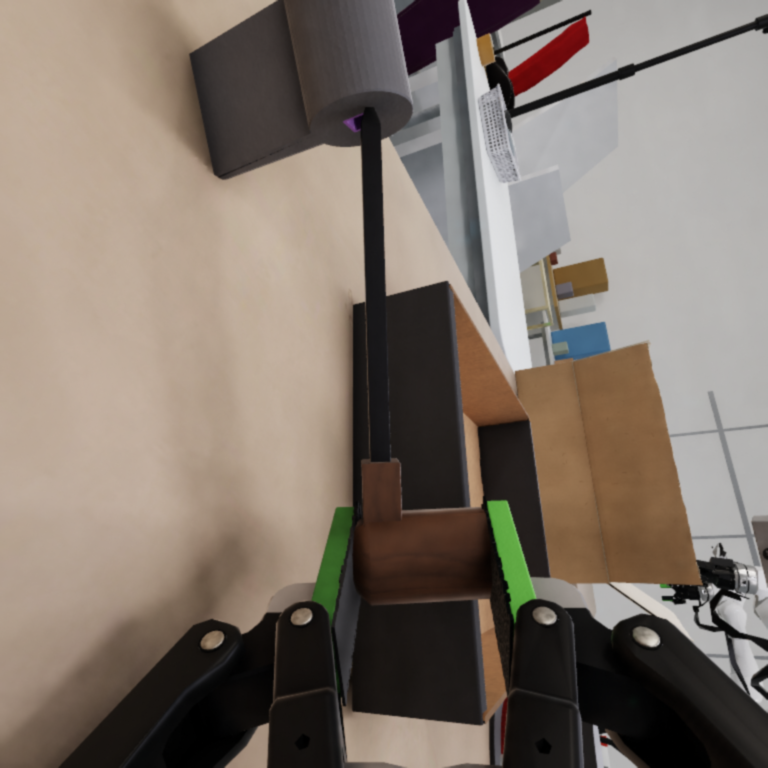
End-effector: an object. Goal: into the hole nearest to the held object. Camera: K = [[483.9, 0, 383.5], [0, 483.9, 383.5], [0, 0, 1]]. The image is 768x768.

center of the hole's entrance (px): (361, 121)
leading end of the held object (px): (369, 109)
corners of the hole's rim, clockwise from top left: (346, 121), (367, 112), (376, 122), (356, 130)
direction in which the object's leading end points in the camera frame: [-0.03, -1.00, 0.03]
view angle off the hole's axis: 64.2°
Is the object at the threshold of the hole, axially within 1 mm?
yes
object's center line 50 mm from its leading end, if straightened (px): (400, 272)
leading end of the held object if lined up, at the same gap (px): (362, 123)
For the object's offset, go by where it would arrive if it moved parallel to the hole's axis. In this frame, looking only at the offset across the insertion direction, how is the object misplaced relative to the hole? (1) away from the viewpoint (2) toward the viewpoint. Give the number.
2
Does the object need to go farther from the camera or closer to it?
Farther from the camera, by 8 mm.
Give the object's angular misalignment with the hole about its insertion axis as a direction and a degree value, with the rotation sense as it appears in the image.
clockwise 25.3 deg
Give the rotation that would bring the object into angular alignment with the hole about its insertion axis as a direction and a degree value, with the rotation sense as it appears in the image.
anticlockwise 25.3 deg
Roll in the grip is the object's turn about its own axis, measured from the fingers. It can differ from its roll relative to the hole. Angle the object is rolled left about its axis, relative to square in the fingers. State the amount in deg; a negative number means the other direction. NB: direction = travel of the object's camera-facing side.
-8.5
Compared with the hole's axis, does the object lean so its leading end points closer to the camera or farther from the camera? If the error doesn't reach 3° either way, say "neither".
farther
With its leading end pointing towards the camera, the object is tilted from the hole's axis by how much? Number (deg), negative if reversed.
-4.9
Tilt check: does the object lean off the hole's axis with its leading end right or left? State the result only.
right
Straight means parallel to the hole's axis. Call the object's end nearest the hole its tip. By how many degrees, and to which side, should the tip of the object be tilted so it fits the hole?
8.9° to the left
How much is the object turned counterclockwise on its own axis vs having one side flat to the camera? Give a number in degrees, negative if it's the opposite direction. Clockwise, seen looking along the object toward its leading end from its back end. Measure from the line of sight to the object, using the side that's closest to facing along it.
-2.7
